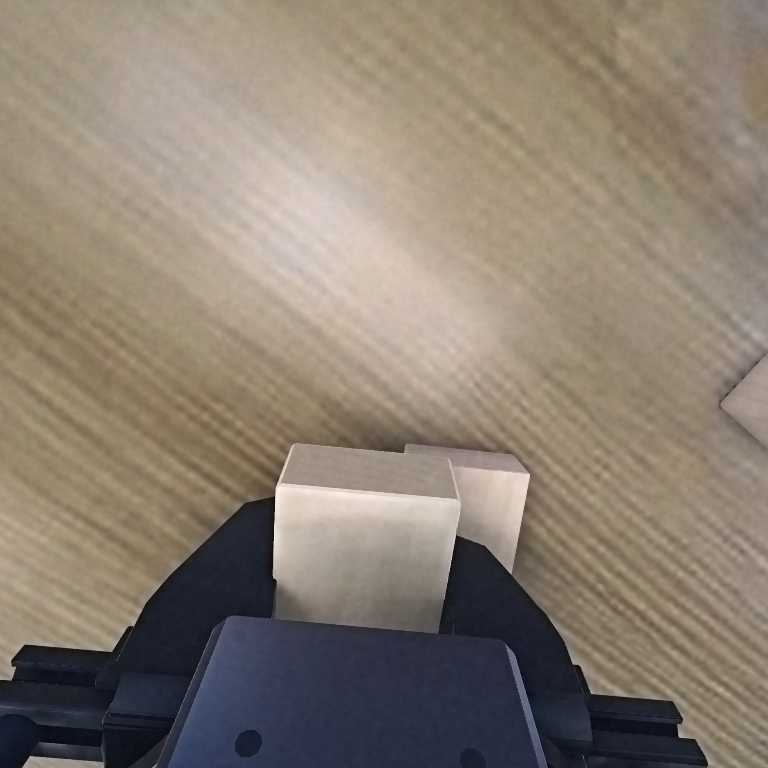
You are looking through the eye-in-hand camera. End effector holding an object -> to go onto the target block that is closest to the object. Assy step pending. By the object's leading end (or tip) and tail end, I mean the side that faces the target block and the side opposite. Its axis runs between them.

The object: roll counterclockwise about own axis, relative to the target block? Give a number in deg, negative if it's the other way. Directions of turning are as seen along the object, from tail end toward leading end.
1.5
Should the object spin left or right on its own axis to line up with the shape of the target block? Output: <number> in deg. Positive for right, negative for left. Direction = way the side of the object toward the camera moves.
1.5
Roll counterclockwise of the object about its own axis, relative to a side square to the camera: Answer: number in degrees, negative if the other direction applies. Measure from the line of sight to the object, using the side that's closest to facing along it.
-1.8
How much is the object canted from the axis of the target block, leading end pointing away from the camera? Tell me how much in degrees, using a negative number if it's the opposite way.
-8.0
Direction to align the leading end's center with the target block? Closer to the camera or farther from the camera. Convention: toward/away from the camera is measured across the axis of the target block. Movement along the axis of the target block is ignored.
farther
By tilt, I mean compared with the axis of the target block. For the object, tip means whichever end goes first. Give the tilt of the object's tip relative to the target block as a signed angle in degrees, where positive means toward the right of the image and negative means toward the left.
+3.6°
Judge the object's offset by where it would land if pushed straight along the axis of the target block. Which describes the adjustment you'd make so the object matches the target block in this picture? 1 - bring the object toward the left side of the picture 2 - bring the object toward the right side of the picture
2
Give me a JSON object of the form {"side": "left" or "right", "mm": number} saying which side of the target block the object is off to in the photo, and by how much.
{"side": "left", "mm": 21.0}
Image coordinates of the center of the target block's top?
(452, 581)
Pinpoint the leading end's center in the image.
(357, 584)
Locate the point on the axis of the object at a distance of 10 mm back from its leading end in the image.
(354, 622)
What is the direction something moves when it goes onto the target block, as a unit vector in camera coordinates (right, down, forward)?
[-0.04, -0.20, 0.98]
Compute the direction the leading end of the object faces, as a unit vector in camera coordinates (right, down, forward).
[0.00, -0.34, 0.94]
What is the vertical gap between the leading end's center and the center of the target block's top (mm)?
22.0
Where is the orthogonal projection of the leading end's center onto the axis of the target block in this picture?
(471, 642)
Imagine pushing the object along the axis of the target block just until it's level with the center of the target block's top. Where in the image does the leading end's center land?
(358, 531)
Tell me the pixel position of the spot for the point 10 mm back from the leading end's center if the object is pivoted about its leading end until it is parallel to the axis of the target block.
(356, 616)
